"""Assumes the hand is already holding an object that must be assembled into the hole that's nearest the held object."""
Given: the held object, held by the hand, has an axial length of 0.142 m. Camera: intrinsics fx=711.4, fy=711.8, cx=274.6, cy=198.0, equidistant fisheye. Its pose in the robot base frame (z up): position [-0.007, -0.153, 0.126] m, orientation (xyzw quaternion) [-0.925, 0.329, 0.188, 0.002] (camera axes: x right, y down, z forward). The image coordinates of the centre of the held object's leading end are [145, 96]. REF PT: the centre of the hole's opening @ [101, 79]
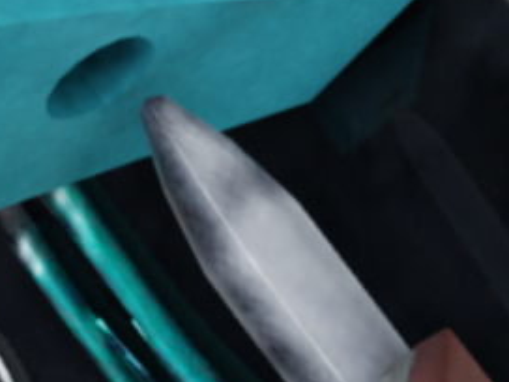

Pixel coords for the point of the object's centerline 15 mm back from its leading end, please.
[243, 226]
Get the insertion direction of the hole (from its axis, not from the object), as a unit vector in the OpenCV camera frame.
[-0.61, -0.78, 0.13]
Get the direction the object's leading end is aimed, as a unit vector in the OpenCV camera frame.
[-0.61, -0.80, 0.00]
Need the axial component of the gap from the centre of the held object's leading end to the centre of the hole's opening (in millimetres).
1.7
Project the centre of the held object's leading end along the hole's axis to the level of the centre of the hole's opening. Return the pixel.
[135, 83]
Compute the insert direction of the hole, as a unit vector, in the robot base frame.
[0.00, 1.00, 0.00]
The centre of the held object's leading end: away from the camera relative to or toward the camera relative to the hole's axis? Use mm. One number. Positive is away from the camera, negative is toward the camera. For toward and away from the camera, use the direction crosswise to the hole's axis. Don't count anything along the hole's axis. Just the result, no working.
+5.6
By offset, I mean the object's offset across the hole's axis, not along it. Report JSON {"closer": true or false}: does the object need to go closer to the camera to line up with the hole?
{"closer": true}
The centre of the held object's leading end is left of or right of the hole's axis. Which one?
right
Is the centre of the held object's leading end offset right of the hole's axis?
yes
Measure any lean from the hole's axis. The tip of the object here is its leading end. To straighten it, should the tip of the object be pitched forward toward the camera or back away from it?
The tip should be pitched back away from the camera.
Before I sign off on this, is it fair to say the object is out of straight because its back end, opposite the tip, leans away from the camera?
Yes
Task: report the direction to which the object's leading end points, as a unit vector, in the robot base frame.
[0.06, 0.99, 0.12]
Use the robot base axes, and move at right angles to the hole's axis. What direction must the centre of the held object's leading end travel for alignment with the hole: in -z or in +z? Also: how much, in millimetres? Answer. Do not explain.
6.0 mm +z
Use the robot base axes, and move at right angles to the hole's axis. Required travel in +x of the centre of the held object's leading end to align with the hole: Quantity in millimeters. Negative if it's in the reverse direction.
+0.3
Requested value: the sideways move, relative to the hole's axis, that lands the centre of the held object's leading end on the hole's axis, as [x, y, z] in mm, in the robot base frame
[0.3, 0.0, 6.0]
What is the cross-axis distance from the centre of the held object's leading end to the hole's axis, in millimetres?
6.0
